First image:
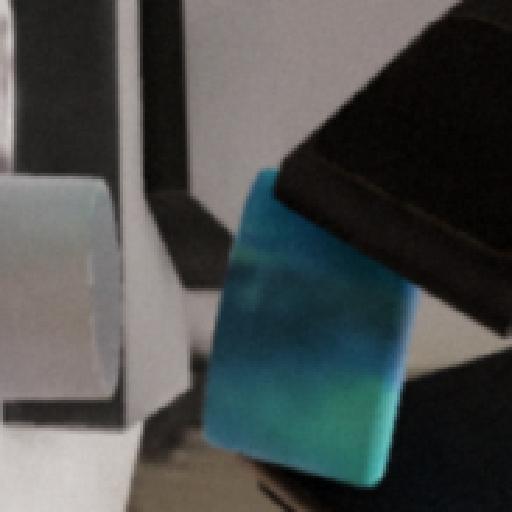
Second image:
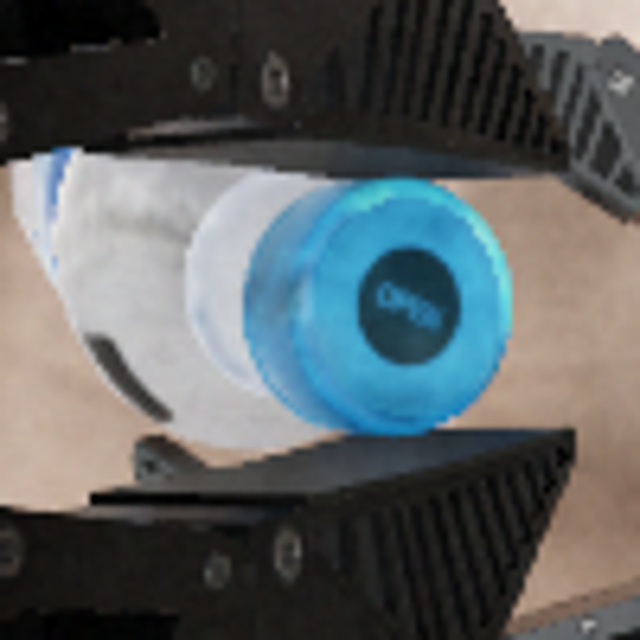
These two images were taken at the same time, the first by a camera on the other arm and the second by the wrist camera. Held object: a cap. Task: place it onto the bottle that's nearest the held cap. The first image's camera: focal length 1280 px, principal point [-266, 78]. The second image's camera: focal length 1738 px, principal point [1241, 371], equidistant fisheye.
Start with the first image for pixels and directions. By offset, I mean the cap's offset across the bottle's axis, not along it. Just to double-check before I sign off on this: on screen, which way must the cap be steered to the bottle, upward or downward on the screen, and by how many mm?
Upward, 2 mm
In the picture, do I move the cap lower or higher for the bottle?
Move it higher in the picture.
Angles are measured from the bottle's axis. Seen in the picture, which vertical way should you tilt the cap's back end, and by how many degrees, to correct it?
Up, 13.7°
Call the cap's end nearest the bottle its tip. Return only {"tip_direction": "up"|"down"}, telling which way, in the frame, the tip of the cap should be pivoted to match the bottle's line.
{"tip_direction": "down"}
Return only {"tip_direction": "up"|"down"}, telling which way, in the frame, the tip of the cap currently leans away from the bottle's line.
{"tip_direction": "up"}
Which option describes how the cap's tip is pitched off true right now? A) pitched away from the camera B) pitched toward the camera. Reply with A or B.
A
